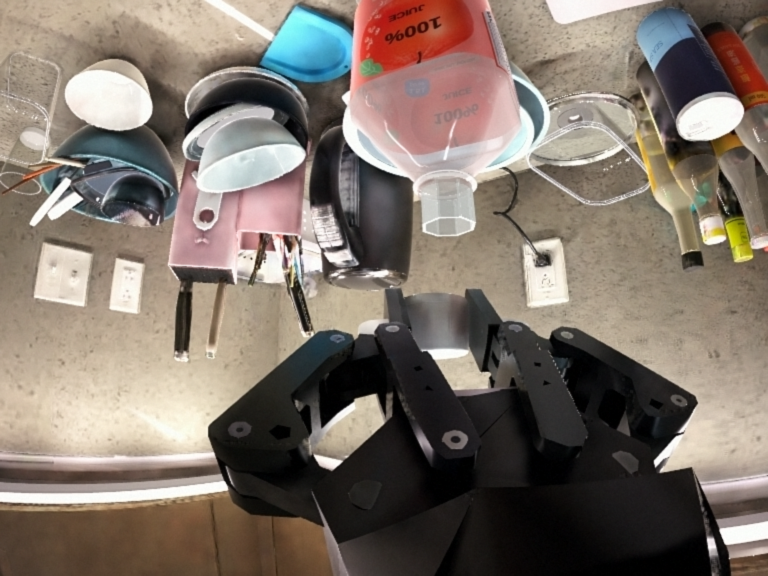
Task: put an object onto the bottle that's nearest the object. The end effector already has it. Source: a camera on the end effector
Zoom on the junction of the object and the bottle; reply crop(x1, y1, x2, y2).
crop(340, 160, 580, 400)
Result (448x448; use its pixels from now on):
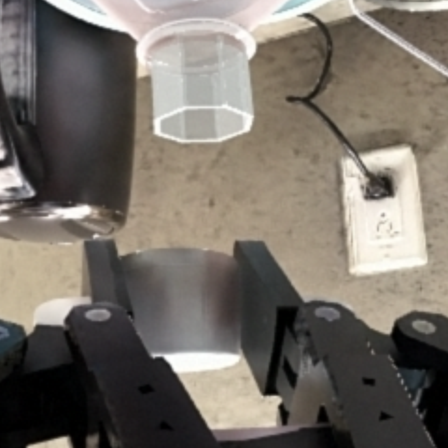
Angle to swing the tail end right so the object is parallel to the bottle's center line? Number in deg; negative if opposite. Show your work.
Leading end at [170, 266]
20 mm back along its center line: [173, 348]
If it were straight, that would be at [172, 349]
The difference has a component of 1.0 px right
At about 4.24 px/mm, that's 1.0 / 4.24 = 0.2 mm
Its tail end leans asin(0.2 / 20) = 1° that way, so its leading end points left
So: -1
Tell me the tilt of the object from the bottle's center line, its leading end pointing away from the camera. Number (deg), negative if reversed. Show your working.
If it were straight, the object would be seen about 80° from end-on
It's seen about 75° from end-on
Its tail end leans 80 - 75 = 5° closer to the camera, so its leading end points farther from the camera
So: 5
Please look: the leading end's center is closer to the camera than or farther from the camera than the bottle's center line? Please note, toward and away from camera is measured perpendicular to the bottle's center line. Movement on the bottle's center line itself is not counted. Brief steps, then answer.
Leading end at [170, 266], bottle at [202, 125]
Gap along the axis ≈ 37.0 mm
Pushed straight on, it lands at [165, 122]
Its miss has a component of 4.4 px closer to the camera
Scale that way ≈ 1.44 px/mm
Offset = 4.4 / 1.44 = 3.1 mm
So: closer
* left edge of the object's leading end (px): [103, 269]
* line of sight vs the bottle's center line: 68 degrees
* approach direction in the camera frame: [-0.01, -0.98, 0.22]
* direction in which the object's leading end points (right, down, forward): [0.00, -0.95, 0.31]
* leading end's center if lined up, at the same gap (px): [210, 267]
